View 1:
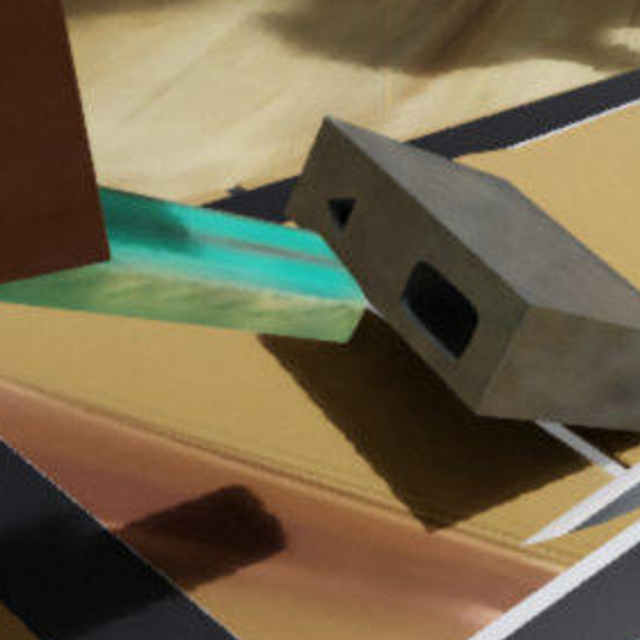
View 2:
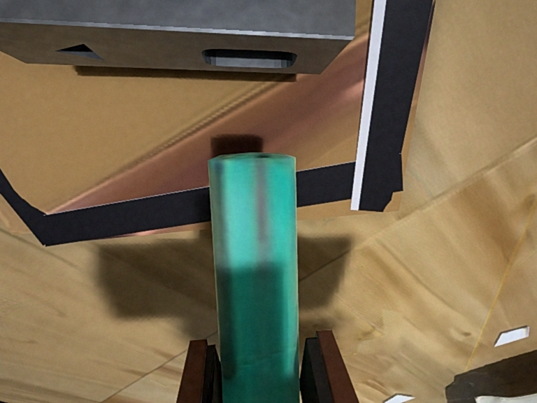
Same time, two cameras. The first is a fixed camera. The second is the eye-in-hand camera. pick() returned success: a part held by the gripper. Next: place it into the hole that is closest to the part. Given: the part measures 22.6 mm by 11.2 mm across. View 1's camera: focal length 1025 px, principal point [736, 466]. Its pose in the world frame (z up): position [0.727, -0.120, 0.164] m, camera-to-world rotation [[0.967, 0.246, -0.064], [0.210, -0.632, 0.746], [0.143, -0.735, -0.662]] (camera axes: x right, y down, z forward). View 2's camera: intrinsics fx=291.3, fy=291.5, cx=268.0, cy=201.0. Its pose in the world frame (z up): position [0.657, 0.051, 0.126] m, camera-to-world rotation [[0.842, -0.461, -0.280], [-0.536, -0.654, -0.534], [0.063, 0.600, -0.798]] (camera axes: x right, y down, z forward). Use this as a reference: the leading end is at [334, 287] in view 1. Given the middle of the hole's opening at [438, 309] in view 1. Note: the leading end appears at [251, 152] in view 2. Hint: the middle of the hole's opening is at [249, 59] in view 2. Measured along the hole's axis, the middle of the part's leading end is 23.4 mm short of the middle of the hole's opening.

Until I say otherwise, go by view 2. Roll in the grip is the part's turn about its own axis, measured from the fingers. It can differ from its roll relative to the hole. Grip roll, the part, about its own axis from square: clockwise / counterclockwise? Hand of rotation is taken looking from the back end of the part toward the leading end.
clockwise
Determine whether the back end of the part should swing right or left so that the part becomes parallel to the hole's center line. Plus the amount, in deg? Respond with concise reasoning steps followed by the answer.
Leading end at [251, 152]
50 mm back along its center line: [258, 328]
If it were straight, that would be at [251, 330]
The difference has a component of 6.3 px right
At about 3.5 px/mm, that's 6.3 / 3.5 = 1.8 mm
Its back end leans asin(1.8 / 50) = 2° that way, so its leading end points left
Final answer: 2° left
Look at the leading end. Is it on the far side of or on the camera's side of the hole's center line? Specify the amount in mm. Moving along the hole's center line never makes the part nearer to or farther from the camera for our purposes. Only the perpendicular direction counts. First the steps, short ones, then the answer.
View 2: leading end at [251, 152], hole at [249, 59]
View 1: leading end at [334, 287], hole at [438, 309]
Let g be the gap along the axis, d the offset away from view 2's camera, and s the offset to the right in view 2
s ≈ 0.2 mm
In view 2 it looks 22.0 mm out along the axis: 0.95 g + 0.32 d = 22.0
In view 1 it looks -0.2 mm across the axis (down is positive): 0.93 d + 0.36 s = -0.2
Solving: g = 23.3 mm, d = -0.3 mm
Final answer: 0.3 mm to the camera's side
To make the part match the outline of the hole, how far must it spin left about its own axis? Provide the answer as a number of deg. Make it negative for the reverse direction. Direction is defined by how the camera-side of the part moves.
7
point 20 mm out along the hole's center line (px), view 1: [350, 291]
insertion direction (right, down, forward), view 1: [0.56, 0.04, 0.83]
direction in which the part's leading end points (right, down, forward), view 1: [0.54, 0.00, 0.84]
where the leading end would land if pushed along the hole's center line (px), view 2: [250, 58]
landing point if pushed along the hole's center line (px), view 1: [439, 308]
